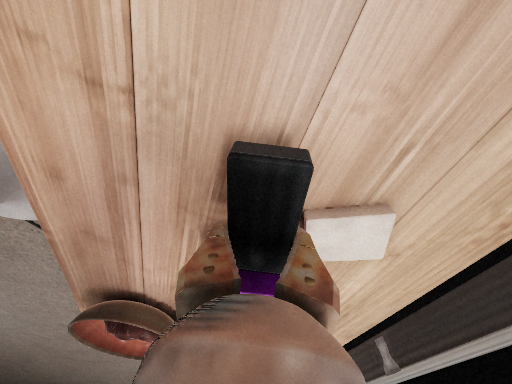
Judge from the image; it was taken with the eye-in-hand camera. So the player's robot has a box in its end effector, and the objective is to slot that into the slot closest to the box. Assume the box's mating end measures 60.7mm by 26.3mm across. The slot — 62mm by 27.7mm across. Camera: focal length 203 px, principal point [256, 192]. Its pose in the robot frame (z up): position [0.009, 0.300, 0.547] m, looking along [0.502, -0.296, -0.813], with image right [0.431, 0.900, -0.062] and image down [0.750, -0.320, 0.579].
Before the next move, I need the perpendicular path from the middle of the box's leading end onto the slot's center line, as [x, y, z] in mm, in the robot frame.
[1.4, 2.3, -2.8]
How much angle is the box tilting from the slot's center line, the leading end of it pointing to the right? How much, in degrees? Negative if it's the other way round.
1
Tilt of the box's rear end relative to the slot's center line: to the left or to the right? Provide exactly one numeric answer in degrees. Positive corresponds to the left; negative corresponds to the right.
1
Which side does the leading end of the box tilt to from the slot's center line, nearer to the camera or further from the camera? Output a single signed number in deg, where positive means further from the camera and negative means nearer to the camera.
1
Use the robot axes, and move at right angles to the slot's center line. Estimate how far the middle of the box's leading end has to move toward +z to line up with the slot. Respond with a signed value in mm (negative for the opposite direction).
-2.8
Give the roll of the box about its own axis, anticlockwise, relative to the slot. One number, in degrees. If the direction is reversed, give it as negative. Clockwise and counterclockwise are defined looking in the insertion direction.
-1
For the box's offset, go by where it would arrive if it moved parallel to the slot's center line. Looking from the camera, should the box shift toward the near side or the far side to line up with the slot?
Far side
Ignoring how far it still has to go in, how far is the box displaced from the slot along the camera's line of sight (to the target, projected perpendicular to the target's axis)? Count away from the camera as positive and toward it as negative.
-3.0 mm
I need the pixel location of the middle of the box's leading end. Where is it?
[257, 260]
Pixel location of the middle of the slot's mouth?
[259, 261]
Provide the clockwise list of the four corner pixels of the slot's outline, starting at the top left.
[234, 248], [286, 254], [288, 275], [230, 269]
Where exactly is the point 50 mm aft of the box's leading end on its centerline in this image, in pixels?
[262, 229]
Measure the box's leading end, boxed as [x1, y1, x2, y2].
[229, 248, 284, 275]
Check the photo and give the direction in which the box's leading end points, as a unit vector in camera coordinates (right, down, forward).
[-0.08, 0.80, 0.60]
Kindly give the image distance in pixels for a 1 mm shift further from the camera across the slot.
0.8
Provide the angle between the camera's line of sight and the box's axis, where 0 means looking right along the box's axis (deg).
35°
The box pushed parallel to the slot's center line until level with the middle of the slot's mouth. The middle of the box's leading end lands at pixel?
[257, 263]
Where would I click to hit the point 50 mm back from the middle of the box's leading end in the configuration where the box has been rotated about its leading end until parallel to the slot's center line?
[262, 228]
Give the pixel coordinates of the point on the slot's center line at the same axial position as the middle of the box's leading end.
[260, 259]
